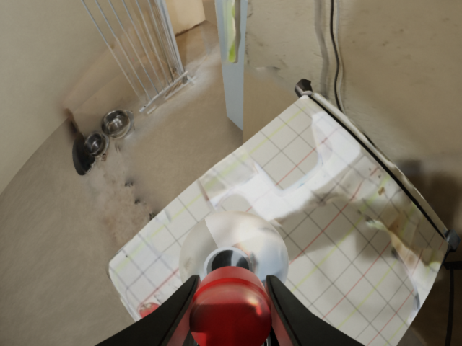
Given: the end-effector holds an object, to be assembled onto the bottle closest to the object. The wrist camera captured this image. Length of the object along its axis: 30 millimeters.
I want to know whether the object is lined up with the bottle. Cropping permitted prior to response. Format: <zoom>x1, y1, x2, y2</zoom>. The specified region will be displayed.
<zoom>170, 186, 330, 346</zoom>
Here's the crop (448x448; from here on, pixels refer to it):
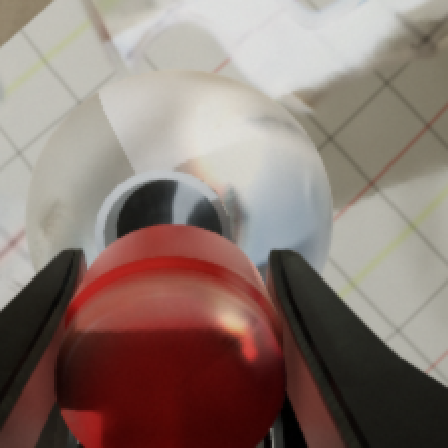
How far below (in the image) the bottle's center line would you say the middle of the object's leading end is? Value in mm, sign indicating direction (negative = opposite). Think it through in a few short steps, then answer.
Leading end at [173, 310], bottle at [162, 236]
Gap along the axis ≈ 8.7 mm
Pushed straight on, it lands at [176, 300]
Its miss has a component of 64.2 px toward the bottom of the picture
Scale that way ≈ 5.9 px/mm
Offset = 64.2 / 5.9 = 10.9 mm
Final answer: 10.9
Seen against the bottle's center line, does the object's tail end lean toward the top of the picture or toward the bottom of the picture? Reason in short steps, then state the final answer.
Leading end at [173, 310]
30 mm back along its center line: [170, 395]
If it were straight, that would be at [153, 363]
The difference has a component of 32.5 px toward the bottom of the picture
At about 8.47 px/mm, that's 32.5 / 8.47 = 3.8 mm
Its tail end leans asin(3.8 / 30) = 7° that way, so its leading end points toward the top of the picture
Final answer: Down
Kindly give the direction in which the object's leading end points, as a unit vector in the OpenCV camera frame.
[0.01, 0.20, 0.98]
